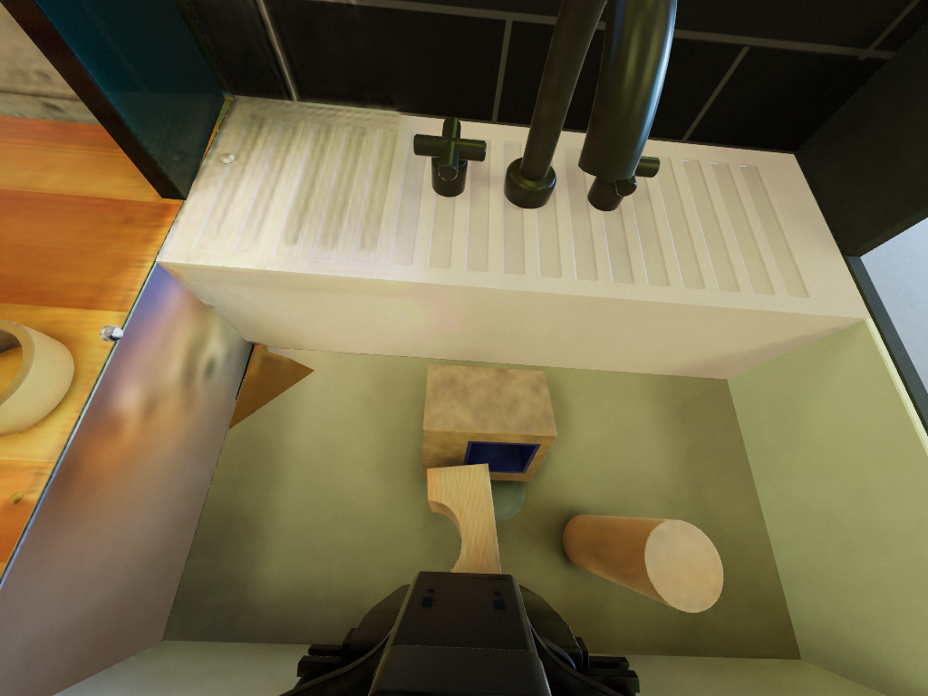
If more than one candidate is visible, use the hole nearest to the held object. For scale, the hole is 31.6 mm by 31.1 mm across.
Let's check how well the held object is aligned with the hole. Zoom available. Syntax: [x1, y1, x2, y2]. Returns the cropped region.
[370, 410, 600, 640]
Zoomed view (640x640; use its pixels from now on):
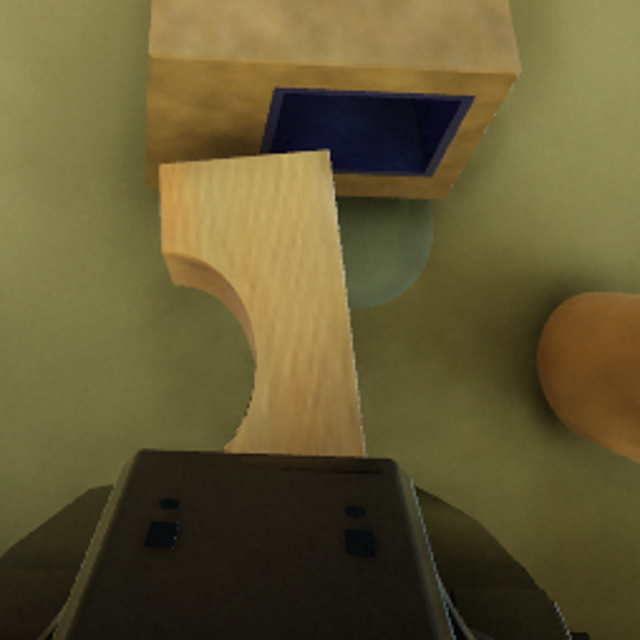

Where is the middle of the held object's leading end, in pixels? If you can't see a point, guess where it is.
[245, 179]

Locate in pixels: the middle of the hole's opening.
[359, 135]

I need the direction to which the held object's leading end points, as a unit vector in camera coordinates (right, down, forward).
[-0.09, -0.82, 0.56]

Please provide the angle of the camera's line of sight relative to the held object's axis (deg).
75 deg

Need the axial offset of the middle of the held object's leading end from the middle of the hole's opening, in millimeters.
8 mm

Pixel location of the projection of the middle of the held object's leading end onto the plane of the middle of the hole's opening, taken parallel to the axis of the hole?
[245, 137]

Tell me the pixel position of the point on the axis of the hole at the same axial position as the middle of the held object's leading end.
[362, 177]

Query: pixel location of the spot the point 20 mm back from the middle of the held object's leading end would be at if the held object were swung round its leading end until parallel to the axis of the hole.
[244, 295]

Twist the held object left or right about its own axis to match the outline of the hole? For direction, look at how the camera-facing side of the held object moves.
right

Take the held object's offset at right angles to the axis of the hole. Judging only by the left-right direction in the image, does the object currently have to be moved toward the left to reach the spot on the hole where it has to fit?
No

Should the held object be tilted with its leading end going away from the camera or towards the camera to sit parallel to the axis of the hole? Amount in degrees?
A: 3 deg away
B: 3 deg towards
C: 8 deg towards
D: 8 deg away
D

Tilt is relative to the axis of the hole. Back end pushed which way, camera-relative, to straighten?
Toward the camera.

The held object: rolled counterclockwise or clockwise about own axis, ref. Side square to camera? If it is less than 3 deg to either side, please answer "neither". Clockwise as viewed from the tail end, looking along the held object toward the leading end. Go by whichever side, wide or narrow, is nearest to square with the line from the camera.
neither
